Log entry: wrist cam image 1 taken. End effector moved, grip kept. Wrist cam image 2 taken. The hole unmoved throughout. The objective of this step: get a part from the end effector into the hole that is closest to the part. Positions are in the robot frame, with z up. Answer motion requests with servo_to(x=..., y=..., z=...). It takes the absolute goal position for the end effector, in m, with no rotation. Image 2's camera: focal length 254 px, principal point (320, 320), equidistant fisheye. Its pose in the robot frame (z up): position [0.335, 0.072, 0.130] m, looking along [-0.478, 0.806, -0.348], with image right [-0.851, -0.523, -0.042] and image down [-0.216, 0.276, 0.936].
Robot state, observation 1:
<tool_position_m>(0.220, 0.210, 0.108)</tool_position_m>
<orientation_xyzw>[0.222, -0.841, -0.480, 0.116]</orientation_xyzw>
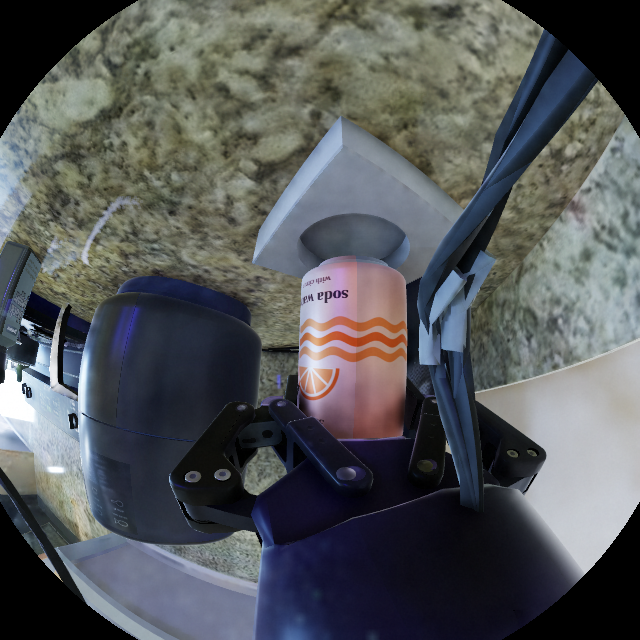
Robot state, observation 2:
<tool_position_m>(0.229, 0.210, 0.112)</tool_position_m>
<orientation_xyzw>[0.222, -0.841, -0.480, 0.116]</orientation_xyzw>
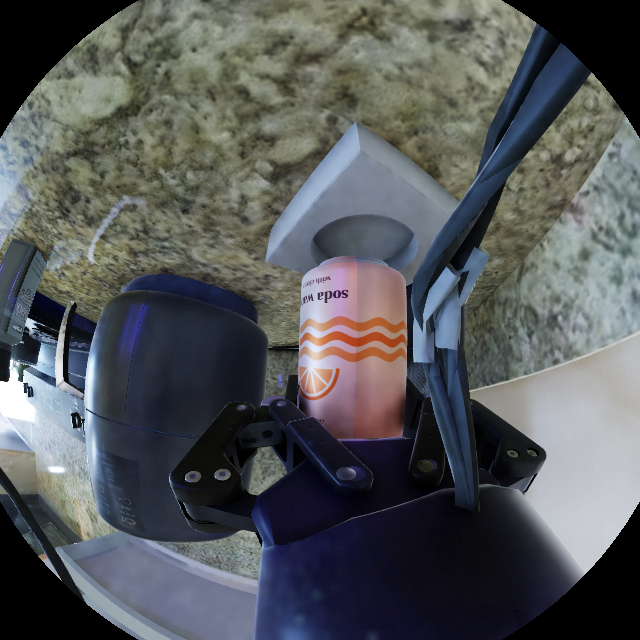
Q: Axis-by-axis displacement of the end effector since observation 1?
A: (0.009, 0.000, 0.004)
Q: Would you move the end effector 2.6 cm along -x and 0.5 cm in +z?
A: servo_to(x=0.203, y=0.210, z=0.117)
